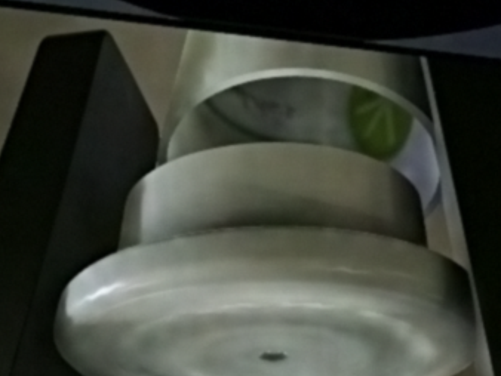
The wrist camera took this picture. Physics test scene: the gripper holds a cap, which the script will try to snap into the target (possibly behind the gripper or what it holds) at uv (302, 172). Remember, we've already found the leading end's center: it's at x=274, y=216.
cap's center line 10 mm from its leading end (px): x=273, y=343
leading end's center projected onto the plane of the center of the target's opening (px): x=278, y=159
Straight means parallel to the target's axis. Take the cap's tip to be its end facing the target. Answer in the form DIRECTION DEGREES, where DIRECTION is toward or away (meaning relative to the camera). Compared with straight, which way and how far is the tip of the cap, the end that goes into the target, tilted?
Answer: toward 10
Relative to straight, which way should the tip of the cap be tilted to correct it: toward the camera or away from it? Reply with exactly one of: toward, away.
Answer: away
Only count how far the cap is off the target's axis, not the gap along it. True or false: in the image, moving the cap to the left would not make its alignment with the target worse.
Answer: False
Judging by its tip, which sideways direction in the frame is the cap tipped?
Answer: Left
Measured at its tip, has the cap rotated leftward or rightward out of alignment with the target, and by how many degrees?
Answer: Leftward, 4°
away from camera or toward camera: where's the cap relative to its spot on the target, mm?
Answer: toward camera, 2 mm
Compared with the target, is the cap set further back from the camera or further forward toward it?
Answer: Further forward
